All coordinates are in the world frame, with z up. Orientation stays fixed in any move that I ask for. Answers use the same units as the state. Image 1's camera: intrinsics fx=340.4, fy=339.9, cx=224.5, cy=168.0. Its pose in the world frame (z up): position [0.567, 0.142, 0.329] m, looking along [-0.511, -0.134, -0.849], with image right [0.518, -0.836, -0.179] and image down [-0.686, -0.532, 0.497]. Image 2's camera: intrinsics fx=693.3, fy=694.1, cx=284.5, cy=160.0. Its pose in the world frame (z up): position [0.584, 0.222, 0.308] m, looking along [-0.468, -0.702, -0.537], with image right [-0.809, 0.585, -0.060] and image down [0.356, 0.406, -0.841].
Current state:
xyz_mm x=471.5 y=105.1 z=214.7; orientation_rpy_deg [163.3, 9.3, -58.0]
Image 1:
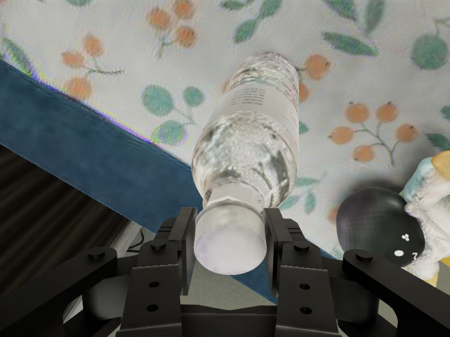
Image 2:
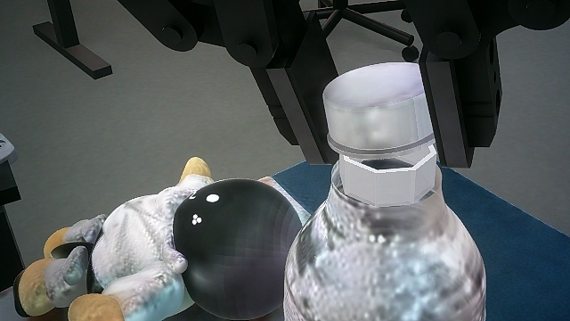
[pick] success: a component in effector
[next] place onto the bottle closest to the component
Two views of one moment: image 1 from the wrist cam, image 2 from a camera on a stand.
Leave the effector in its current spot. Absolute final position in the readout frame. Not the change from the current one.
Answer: x=471.5 y=105.1 z=214.7
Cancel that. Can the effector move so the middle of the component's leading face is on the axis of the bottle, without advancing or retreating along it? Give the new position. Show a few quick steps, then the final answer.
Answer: Now at x=471.5 y=105.1 z=214.7
Move by x=1.2 y=1.4 z=0.0
x: 471.5 + 1.2 = 472.7
y: 105.1 + 1.4 = 106.5
z: 214.7 + 0.0 = 214.7
Answer: x=472.7 y=106.5 z=214.7
